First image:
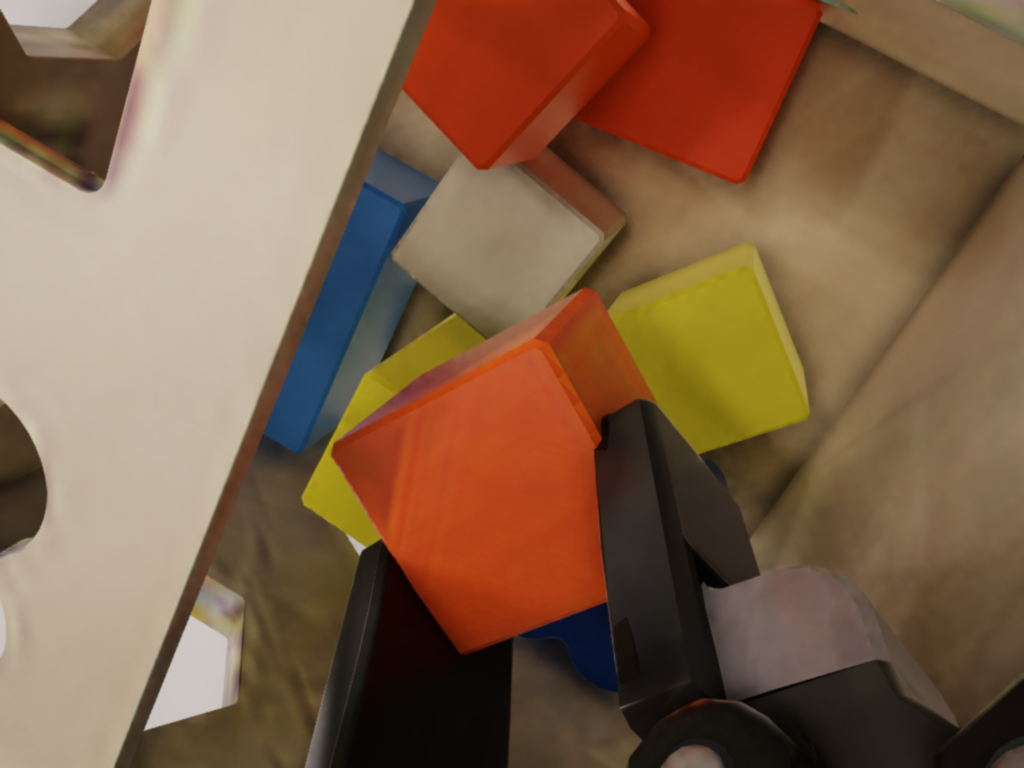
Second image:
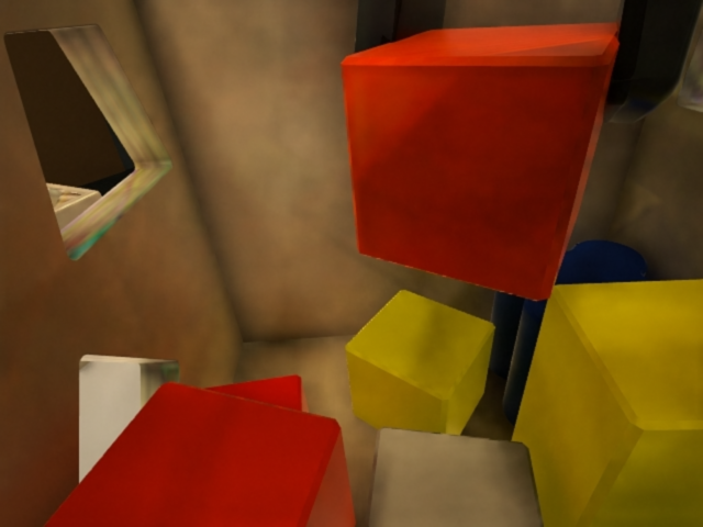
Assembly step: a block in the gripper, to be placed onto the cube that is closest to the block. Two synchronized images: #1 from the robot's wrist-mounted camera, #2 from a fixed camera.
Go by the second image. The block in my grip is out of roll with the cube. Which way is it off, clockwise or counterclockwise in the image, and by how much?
Counterclockwise, by 6°.

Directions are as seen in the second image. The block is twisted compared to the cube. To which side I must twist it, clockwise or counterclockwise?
Clockwise

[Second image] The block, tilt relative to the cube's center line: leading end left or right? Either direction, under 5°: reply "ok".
ok

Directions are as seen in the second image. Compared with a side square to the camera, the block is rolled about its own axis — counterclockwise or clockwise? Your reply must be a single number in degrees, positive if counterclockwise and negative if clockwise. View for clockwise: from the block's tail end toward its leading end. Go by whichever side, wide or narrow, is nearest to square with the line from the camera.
-15

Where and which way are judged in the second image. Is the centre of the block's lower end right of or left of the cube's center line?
right

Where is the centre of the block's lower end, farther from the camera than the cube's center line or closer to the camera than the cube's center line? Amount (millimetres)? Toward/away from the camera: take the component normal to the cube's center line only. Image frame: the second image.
closer, 15.2 mm

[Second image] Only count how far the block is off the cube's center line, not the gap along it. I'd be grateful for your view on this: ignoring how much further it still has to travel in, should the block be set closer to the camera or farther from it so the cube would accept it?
farther

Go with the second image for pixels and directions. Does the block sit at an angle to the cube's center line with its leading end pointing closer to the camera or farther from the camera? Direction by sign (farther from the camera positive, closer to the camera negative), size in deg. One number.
0

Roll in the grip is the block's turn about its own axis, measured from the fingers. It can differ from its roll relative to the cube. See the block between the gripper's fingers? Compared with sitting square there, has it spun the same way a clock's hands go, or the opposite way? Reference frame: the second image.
It has spun the same way as a clock's hands, by 4°.

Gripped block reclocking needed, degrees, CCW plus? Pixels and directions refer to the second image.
+4°
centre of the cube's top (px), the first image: (700, 371)
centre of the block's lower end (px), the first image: (552, 422)
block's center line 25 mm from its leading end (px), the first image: (502, 498)
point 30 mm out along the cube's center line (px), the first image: (686, 431)
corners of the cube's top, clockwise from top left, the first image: (591, 325), (751, 262), (813, 419), (654, 470)
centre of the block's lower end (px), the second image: (471, 232)
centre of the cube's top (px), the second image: (420, 334)
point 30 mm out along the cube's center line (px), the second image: (423, 233)
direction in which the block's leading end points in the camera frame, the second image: [0.08, 0.82, 0.56]
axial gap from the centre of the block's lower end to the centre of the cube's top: 39.6 mm
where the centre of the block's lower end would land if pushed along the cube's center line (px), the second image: (455, 386)
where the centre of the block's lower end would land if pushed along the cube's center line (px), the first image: (602, 347)
